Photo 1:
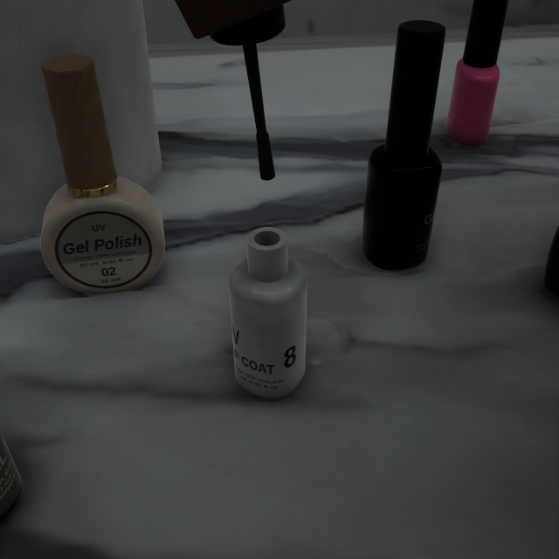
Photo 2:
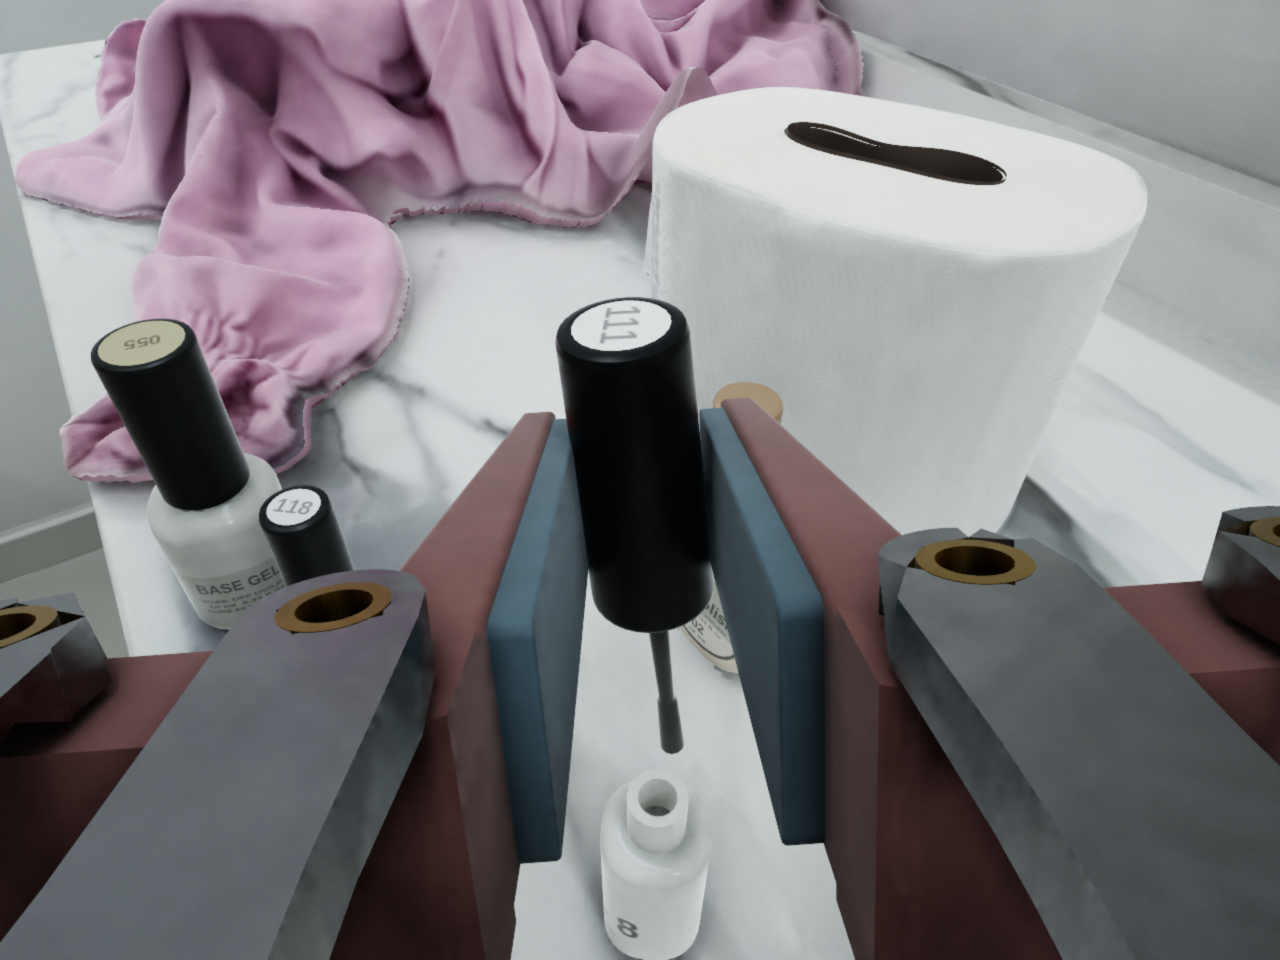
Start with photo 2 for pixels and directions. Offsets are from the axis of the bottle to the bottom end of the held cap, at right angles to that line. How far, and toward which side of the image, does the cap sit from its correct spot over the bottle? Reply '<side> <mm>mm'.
right 2.0mm

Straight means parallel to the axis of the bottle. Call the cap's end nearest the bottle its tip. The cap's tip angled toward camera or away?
toward

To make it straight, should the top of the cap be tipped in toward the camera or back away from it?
It should be tipped 3 degrees in toward the camera.

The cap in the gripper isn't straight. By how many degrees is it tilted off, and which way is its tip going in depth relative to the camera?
3°, tip toward the camera

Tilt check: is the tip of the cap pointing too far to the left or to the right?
right

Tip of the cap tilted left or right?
Right
